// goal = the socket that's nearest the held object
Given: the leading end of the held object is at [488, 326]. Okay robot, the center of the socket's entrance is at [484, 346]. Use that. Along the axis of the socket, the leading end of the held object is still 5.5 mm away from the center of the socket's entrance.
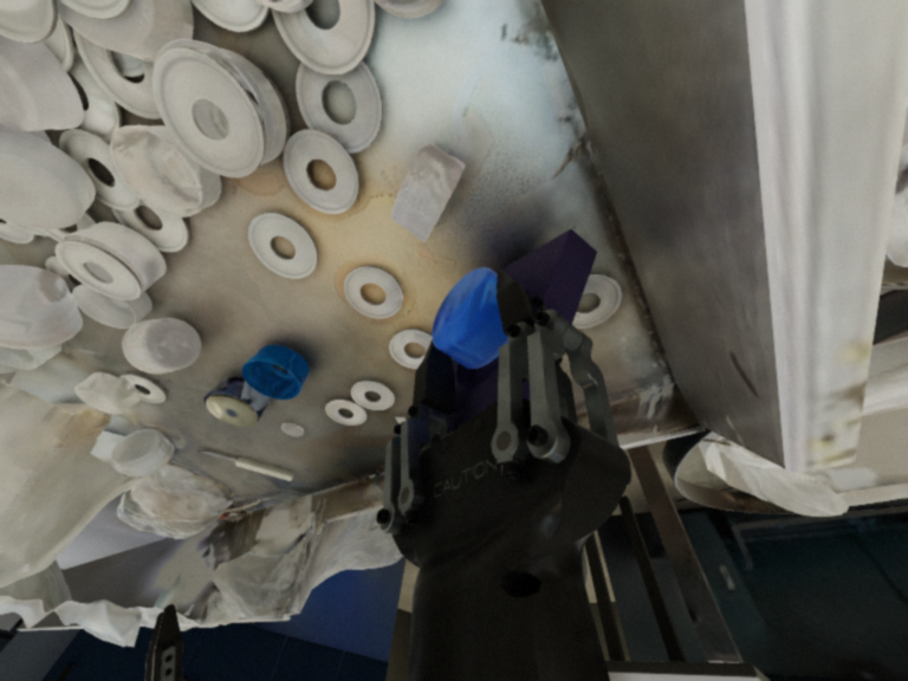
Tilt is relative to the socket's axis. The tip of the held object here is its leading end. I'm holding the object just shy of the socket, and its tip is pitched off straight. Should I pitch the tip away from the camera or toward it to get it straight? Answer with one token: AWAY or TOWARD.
TOWARD
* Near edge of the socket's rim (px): [502, 360]
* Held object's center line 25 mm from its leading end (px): [458, 305]
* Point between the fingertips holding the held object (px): [469, 301]
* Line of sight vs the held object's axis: 60°
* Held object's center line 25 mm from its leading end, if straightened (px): [456, 304]
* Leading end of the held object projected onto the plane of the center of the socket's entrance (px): [495, 331]
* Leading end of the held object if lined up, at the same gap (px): [477, 342]
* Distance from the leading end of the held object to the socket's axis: 12.0 mm
